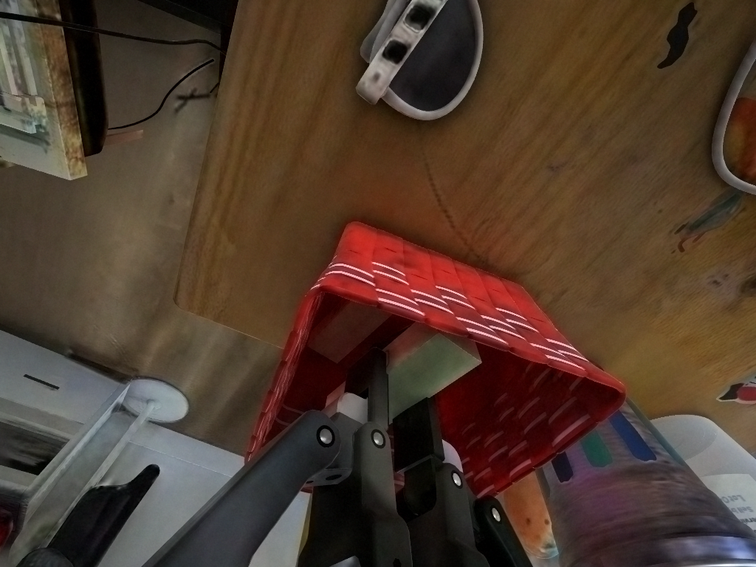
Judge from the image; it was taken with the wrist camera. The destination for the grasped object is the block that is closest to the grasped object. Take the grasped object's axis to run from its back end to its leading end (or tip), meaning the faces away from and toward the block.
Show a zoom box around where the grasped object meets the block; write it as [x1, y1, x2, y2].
[230, 160, 540, 470]
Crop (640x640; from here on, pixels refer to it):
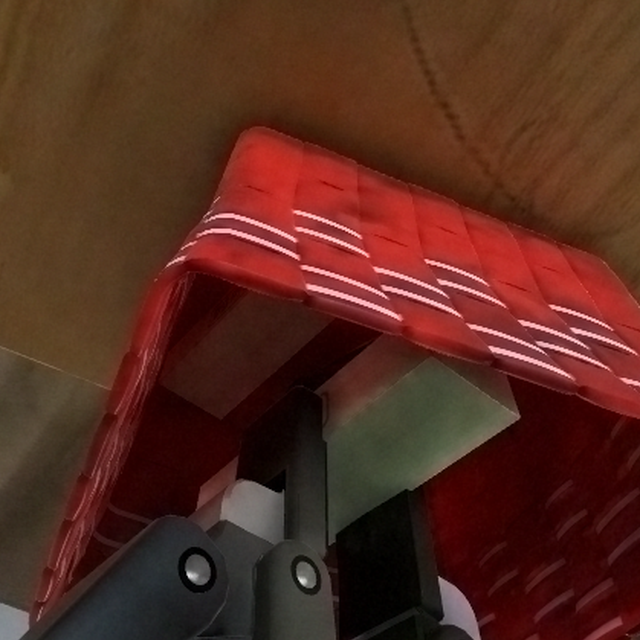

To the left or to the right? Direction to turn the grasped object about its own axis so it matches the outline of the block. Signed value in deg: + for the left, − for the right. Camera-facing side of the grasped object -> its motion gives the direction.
-1

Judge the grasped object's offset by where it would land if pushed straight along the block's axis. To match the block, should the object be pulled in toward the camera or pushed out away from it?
Pushed out

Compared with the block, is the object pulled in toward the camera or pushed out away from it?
Pulled in
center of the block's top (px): x=259, y=336
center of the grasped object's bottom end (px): x=338, y=429
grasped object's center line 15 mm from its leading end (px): x=339, y=485
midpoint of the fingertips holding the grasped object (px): x=332, y=443
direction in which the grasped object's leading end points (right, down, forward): [0.03, -0.55, 0.84]
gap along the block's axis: 47.9 mm
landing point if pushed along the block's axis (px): x=336, y=302
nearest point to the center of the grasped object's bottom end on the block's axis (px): x=241, y=466
